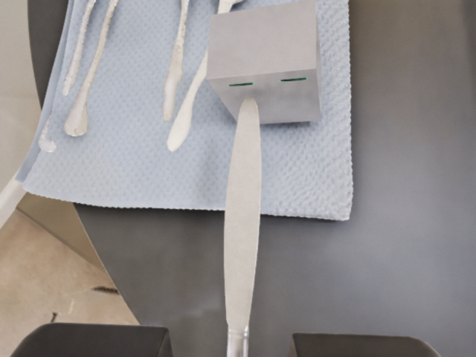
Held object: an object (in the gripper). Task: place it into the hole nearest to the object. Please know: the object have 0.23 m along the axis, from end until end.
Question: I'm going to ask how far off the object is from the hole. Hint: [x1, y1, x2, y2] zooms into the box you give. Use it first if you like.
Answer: [190, 50, 300, 160]
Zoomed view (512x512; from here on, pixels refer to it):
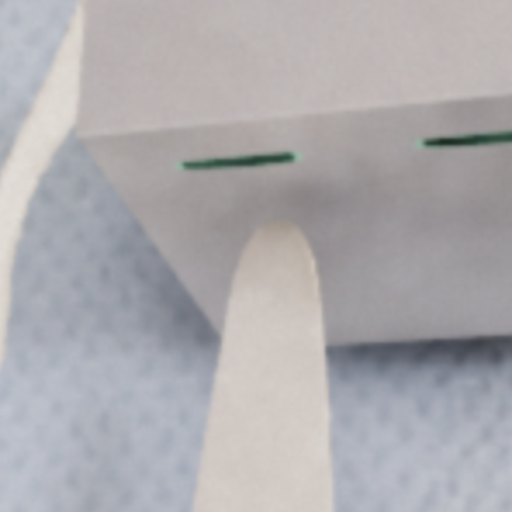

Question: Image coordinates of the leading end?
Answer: (277, 221)

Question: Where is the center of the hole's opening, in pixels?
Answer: (238, 162)

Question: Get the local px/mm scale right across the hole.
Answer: 8.9

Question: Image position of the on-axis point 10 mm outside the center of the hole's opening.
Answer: (233, 244)

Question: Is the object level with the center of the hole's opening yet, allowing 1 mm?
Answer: no

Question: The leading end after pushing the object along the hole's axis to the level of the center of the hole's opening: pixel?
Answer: (279, 186)

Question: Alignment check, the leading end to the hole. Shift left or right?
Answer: left

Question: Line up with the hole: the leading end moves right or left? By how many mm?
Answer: left, 4.8 mm

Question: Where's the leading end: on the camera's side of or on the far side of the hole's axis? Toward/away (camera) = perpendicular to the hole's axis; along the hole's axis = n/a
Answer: far side

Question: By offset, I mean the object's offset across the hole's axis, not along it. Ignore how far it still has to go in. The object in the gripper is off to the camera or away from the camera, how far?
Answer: Away from the camera, 5.3 mm.

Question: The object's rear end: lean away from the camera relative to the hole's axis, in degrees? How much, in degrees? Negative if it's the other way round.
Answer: -1
